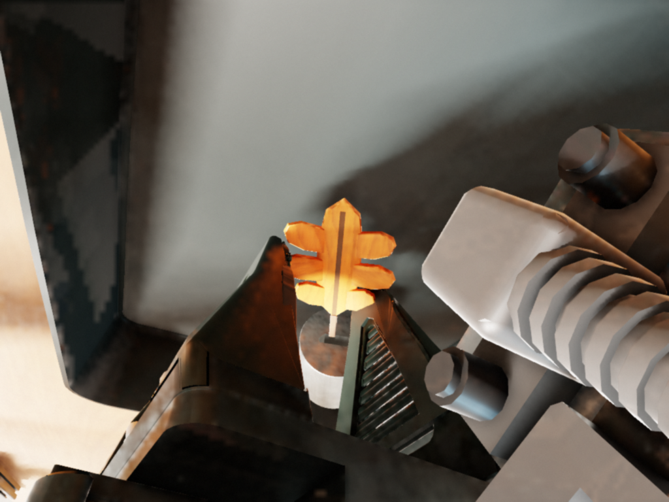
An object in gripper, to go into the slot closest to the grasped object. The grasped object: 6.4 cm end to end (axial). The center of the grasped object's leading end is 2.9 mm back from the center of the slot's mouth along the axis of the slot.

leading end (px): (332, 335)
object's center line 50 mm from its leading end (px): (340, 237)
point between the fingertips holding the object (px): (325, 276)
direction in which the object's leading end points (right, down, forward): [-0.06, 0.72, 0.69]
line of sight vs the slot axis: 26 degrees
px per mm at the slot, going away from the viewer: 2.4
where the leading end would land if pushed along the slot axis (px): (331, 338)
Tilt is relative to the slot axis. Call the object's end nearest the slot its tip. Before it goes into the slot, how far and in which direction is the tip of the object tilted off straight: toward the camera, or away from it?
9° toward the camera
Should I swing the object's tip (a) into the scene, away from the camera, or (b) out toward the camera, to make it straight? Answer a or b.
a
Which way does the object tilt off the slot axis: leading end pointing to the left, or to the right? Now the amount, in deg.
right, 1 degree
